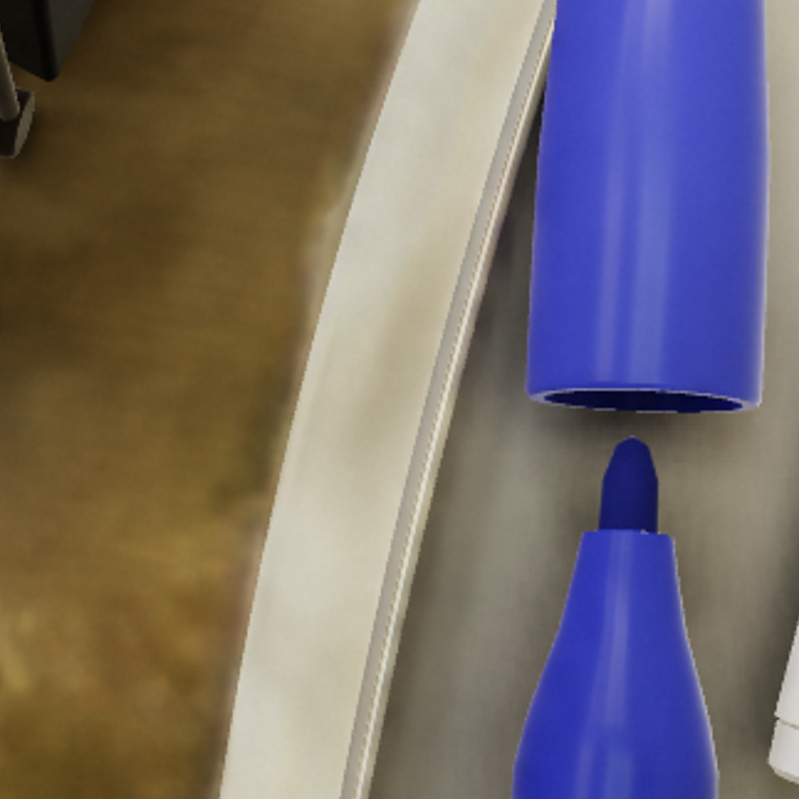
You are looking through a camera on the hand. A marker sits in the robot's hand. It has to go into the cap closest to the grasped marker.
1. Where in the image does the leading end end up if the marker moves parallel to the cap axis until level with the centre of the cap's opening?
(634, 393)

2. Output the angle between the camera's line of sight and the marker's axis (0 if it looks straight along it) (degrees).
79°

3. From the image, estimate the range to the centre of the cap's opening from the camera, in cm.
8.6 cm

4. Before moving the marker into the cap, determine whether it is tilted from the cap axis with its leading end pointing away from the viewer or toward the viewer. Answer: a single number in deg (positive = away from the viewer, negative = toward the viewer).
7

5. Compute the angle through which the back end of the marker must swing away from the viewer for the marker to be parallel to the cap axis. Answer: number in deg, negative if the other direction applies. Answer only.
7

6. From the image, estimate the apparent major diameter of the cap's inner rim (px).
199 px

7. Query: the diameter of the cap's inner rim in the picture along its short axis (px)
19 px

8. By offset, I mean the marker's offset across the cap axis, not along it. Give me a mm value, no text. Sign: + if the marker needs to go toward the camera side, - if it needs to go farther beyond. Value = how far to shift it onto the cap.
-5.1

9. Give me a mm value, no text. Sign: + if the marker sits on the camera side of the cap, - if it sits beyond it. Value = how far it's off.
5.1

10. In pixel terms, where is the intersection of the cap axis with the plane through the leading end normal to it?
(641, 439)

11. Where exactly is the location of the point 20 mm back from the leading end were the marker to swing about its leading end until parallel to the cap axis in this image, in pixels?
(621, 702)

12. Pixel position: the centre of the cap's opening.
(643, 400)

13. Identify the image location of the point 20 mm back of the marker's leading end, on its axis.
(618, 706)

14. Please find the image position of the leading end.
(633, 434)
